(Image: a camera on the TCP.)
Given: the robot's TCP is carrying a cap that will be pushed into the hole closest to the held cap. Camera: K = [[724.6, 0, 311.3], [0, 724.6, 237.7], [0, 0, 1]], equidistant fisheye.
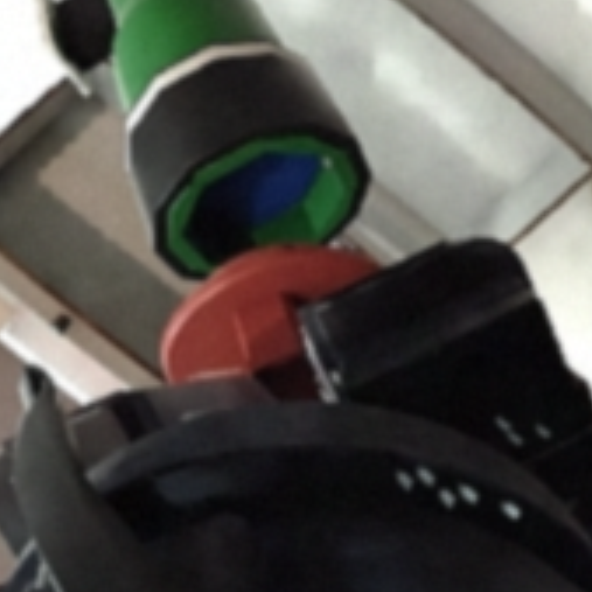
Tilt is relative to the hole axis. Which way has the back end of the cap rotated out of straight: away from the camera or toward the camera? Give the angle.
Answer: Toward the camera, 8°
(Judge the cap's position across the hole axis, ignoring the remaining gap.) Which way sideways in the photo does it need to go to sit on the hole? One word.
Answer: right
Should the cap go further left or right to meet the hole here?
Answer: right
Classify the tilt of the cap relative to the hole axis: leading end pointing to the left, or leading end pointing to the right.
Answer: right
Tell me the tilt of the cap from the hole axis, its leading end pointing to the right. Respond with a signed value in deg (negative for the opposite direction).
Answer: 3
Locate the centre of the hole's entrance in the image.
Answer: (265, 213)
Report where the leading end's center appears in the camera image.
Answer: (271, 300)
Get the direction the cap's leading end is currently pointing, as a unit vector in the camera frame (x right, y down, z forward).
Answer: [-0.30, -0.68, 0.67]
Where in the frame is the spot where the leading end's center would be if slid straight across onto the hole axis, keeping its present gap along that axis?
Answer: (299, 288)
